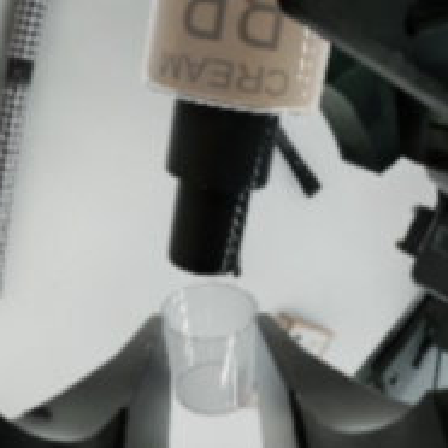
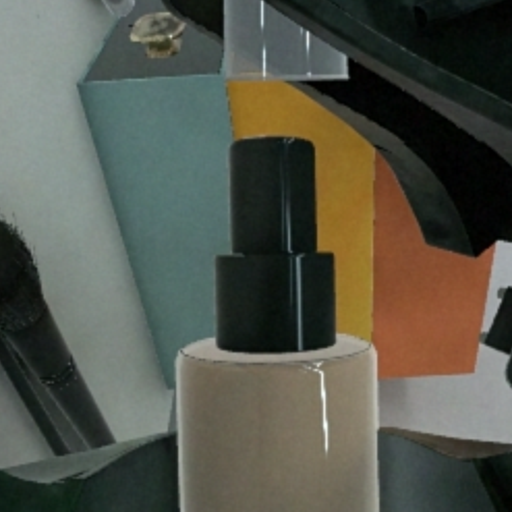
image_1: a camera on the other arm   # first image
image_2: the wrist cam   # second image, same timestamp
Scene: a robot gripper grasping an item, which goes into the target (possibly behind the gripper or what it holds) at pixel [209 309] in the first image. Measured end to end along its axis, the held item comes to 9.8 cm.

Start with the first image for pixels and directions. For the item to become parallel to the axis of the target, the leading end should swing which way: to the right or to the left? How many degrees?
right, 11°
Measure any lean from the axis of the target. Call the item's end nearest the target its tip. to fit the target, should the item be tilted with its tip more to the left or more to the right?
right
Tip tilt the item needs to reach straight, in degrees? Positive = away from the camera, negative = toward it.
+8°
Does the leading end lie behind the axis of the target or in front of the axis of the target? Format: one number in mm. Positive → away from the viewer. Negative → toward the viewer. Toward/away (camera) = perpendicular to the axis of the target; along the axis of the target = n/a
3
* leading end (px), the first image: [201, 262]
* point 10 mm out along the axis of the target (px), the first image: [207, 273]
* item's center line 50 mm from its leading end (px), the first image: [238, 39]
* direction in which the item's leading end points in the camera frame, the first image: [-0.16, 0.95, 0.27]
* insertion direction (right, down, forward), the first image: [0.02, 0.91, 0.41]
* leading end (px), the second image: [271, 141]
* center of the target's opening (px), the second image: [286, 79]
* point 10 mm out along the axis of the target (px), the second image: [287, 135]
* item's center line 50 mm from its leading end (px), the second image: [278, 409]
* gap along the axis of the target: 11 mm
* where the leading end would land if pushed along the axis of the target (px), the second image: [269, 79]
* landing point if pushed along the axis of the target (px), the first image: [203, 302]
